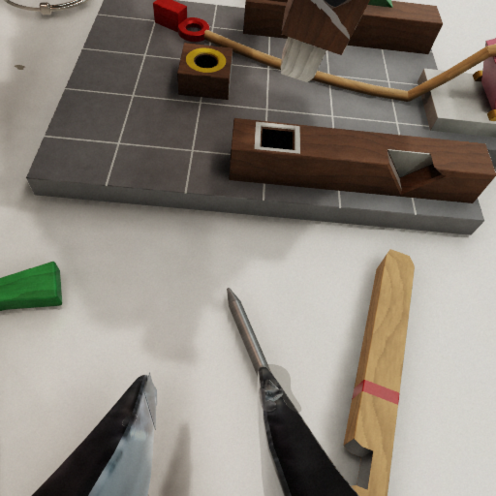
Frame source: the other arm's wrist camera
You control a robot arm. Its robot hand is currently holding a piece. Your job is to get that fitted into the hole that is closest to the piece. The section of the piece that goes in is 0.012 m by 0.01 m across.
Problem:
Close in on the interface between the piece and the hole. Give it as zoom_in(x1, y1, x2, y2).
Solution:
zoom_in(180, 0, 410, 230)
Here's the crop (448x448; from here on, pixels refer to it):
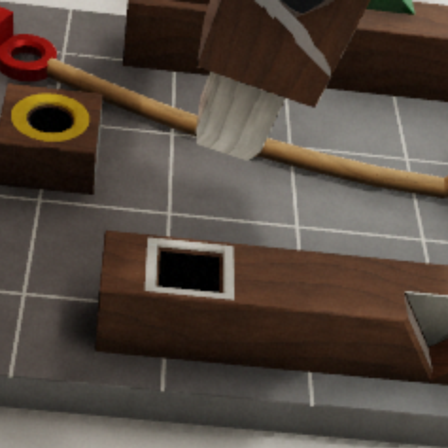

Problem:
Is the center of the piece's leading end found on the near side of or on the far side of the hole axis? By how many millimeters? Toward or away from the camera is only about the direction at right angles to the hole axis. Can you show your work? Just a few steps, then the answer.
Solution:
Lower end at (223, 139), hole at (190, 268)
Gap along the axis ≈ 27.7 mm
Pushed straight in, it lands at (199, 257)
Its miss has a component of 11.7 px to the far side
Scale that way ≈ 3.37 px/mm
Offset = 11.7 / 3.37 = 3.5 mm
=> far side, 3.5 mm

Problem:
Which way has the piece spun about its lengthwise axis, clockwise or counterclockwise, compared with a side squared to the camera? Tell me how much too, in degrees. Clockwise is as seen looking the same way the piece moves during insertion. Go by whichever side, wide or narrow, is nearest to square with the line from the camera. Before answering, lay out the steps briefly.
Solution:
Across its lower end, its midline runs from (195, 130) to (251, 148)
Square to the camera, that would run from (196, 127) to (250, 151)
So it's rolled about 10° counterclockwise
=> counterclockwise, 10°

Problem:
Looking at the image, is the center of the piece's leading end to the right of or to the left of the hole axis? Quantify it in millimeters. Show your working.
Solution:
Lower end at (223, 139), hole at (190, 268)
Gap along the axis ≈ 27.7 mm
Pushed straight in, it lands at (199, 257)
Its miss has a component of 7.4 px right
Scale that way ≈ 4.87 px/mm
Offset = 7.4 / 4.87 = 1.5 mm
=> right, 1.5 mm

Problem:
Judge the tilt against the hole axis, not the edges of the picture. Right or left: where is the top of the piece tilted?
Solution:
right

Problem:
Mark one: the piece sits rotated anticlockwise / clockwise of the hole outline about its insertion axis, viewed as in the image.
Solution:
clockwise
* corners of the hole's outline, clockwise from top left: (158, 245), (222, 252), (222, 291), (156, 284)
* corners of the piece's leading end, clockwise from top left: (197, 116), (252, 134), (249, 163), (193, 144)
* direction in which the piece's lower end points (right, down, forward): [-0.27, 0.50, 0.82]
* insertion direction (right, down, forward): [-0.09, 0.54, 0.84]
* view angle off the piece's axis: 57°
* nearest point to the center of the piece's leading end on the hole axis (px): (212, 149)
